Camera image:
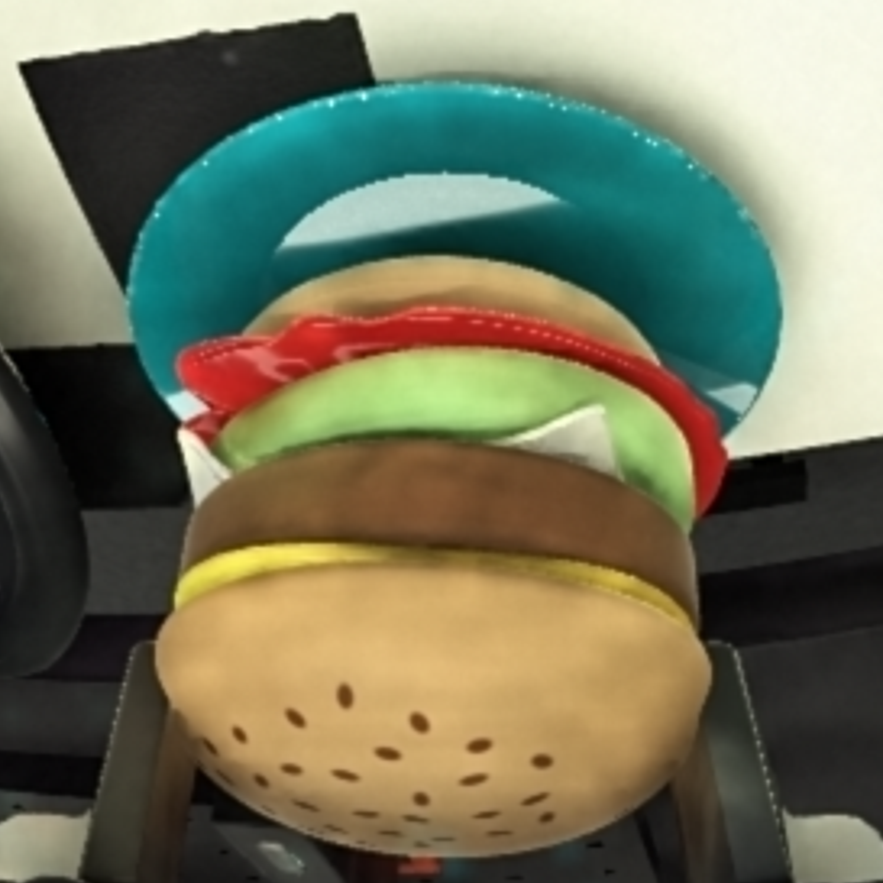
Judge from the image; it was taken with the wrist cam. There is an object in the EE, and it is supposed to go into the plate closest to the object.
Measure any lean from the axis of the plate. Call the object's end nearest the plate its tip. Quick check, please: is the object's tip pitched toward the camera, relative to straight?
Yes
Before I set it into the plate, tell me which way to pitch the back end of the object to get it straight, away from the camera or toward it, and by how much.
Toward the camera by 4.8°
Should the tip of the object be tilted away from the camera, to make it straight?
Yes
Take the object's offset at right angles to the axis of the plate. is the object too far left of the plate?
yes
